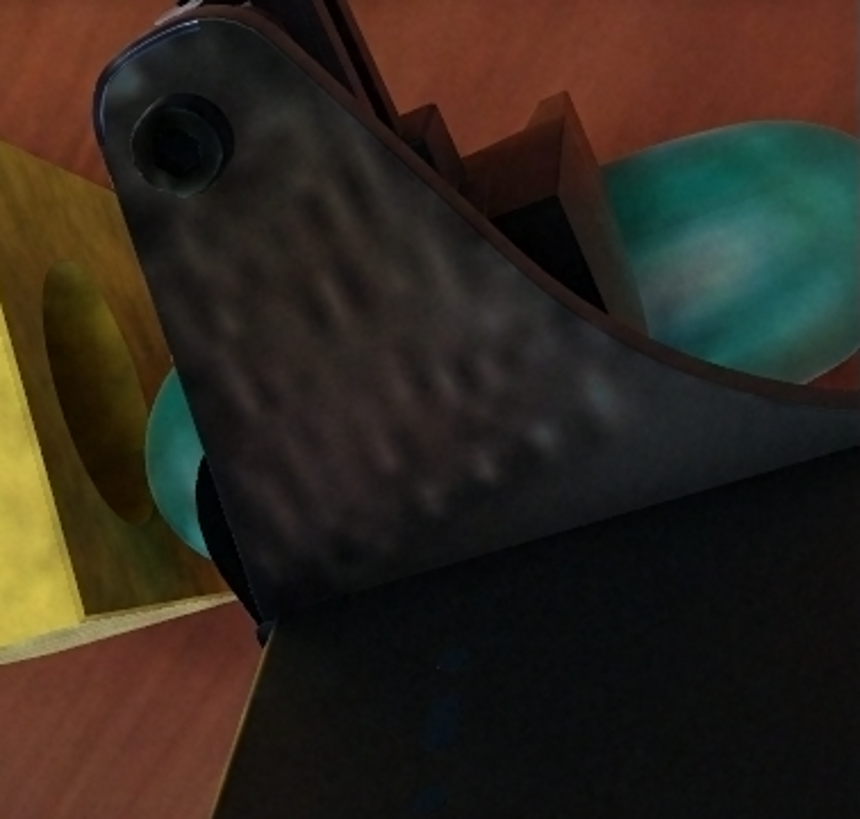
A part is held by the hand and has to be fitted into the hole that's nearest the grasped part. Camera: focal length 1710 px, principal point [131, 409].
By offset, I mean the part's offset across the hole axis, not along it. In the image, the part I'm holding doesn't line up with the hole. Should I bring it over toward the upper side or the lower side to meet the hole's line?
upper

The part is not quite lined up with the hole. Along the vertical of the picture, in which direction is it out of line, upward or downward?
Downward

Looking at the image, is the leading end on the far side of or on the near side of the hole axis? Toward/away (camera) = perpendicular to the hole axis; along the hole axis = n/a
Far side

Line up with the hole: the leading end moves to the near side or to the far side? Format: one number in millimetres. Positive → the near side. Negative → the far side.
+3.4

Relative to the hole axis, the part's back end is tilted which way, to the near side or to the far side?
Far side

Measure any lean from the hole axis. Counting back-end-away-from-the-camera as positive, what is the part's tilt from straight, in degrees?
6 degrees

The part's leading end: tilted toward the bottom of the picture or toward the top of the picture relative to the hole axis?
Down

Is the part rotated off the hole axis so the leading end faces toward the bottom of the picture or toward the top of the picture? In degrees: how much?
Down, 4°

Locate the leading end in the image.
[155, 495]

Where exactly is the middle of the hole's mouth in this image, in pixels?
[101, 390]

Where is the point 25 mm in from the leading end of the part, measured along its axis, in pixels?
[385, 403]

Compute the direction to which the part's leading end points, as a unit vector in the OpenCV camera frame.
[-0.90, 0.37, 0.22]

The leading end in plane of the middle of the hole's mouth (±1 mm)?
Yes

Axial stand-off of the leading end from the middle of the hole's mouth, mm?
0.7 mm

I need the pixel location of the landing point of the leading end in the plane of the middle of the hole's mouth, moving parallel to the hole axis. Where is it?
[148, 497]

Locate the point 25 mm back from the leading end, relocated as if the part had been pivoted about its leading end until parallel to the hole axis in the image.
[388, 421]
